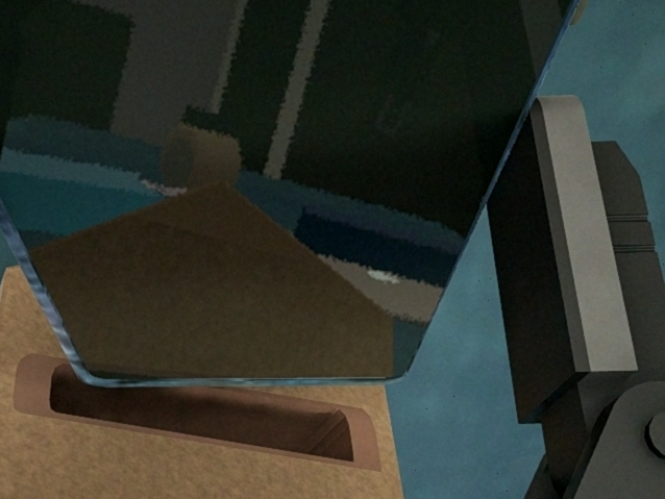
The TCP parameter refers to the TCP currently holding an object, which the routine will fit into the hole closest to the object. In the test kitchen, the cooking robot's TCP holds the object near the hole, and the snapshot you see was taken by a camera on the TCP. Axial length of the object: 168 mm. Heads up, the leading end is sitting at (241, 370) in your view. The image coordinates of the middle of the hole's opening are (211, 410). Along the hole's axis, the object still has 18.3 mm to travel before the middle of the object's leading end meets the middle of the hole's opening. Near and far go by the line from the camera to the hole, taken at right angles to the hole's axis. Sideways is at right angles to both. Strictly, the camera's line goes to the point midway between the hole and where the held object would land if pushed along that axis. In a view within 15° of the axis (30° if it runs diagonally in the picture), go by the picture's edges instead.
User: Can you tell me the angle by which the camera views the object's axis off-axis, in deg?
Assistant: 21 degrees
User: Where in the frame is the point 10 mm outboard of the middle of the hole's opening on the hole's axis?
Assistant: (227, 389)
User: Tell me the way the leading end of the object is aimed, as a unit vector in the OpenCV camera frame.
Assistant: [-0.02, 0.45, 0.89]
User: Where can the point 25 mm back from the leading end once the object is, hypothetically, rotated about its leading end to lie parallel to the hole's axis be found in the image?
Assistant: (290, 306)
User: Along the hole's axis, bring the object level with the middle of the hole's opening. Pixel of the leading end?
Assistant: (211, 410)
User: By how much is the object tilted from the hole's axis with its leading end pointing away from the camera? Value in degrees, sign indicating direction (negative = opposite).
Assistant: 24
